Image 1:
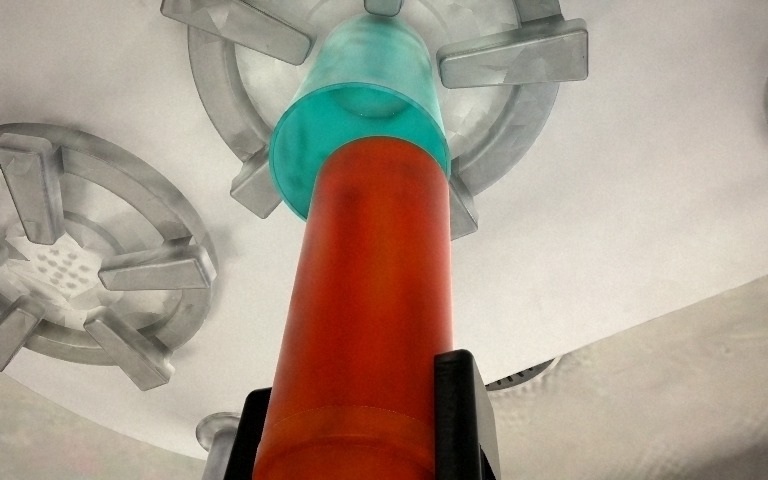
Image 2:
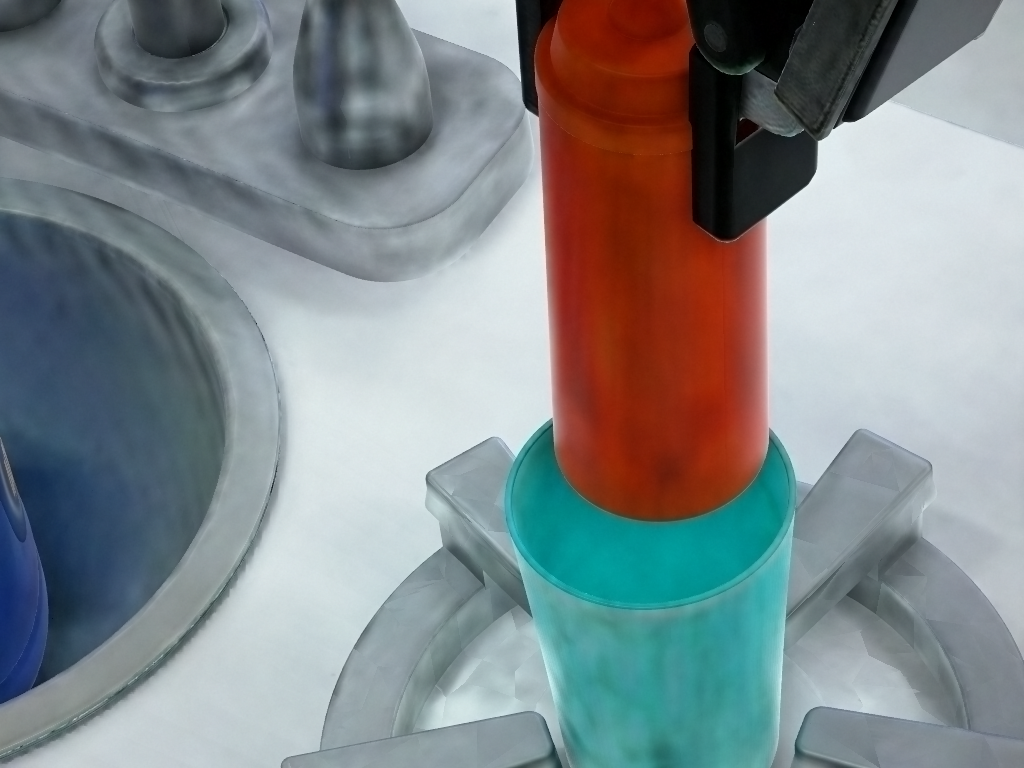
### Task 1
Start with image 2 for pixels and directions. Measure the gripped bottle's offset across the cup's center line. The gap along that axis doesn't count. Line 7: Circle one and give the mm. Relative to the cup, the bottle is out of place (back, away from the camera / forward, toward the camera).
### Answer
Back, away from the camera, 7.7 mm
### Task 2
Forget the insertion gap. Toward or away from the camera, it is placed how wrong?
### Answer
Too far away from the camera
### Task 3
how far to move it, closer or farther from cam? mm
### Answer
closer, 7.7 mm
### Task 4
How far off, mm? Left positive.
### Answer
-2.6 mm
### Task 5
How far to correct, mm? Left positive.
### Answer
2.6 mm
